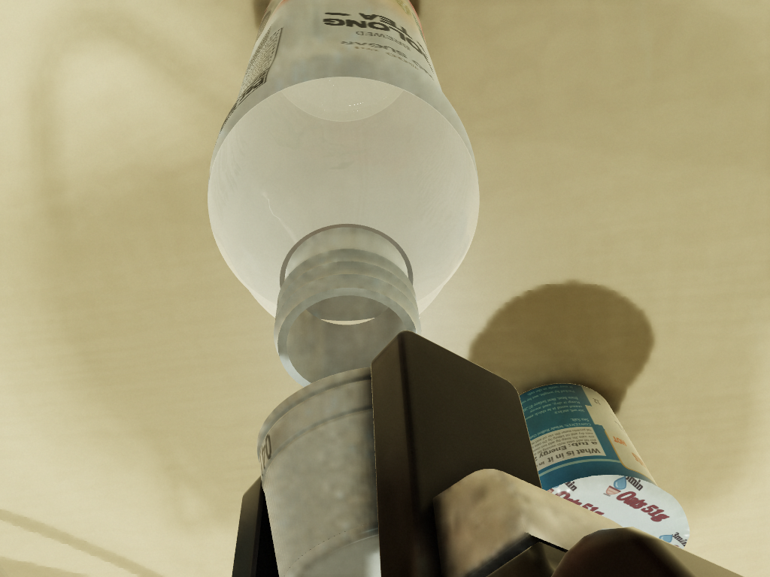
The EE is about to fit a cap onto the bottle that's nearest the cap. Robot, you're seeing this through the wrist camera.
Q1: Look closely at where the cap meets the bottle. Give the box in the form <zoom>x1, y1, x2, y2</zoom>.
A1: <zoom>150, 177, 550, 577</zoom>
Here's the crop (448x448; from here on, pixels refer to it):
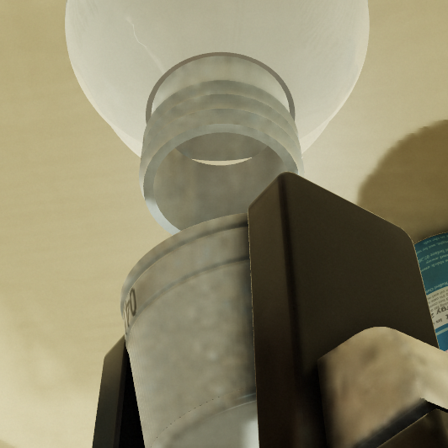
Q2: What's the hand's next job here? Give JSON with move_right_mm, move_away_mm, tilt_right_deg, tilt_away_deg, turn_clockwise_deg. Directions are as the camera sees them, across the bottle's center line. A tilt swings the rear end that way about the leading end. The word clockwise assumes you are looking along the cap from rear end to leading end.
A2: {"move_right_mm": -1.9, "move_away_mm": -0.6, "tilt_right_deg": -9, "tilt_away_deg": -12, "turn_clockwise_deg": 0}
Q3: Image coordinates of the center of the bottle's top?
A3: (222, 189)
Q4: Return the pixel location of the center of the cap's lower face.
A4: (238, 284)
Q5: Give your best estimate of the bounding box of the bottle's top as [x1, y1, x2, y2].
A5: [143, 123, 300, 248]
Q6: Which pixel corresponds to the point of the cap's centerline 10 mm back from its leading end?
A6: (252, 349)
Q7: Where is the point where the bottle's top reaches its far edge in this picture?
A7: (224, 249)
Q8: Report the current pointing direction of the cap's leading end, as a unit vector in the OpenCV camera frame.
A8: [-0.20, -0.70, 0.68]
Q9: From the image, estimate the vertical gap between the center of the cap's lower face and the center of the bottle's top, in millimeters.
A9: 20.8
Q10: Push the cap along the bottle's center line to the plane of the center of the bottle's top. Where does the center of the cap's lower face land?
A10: (234, 192)
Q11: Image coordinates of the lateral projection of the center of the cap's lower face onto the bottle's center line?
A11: (224, 282)
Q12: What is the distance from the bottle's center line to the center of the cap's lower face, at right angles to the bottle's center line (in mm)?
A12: 2.0
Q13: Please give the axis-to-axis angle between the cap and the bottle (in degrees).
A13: 15.1
